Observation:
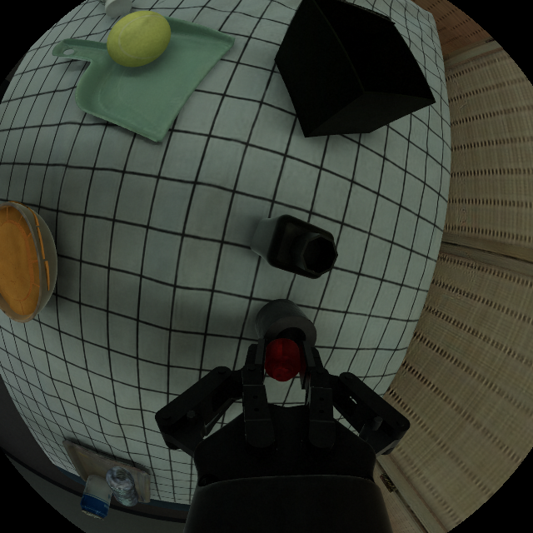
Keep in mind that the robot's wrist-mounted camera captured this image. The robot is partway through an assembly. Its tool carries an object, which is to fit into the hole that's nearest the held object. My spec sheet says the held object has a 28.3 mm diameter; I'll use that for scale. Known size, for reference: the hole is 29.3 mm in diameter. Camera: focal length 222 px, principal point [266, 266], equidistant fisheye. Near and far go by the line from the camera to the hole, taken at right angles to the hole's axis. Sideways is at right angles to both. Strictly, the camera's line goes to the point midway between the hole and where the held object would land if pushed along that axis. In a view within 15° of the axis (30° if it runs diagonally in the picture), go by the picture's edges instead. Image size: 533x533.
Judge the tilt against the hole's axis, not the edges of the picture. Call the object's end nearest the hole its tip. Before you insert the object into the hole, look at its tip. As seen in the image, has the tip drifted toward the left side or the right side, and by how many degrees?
The right side, 14 degrees
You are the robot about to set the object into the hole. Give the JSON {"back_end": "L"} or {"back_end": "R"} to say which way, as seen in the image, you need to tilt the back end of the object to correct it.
{"back_end": "R"}
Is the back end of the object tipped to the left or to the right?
left
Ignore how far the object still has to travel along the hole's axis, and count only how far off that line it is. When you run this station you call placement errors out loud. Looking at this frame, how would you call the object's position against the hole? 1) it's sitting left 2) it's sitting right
1
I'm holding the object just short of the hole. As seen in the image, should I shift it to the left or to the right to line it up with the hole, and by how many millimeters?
To the right, 10.1 mm
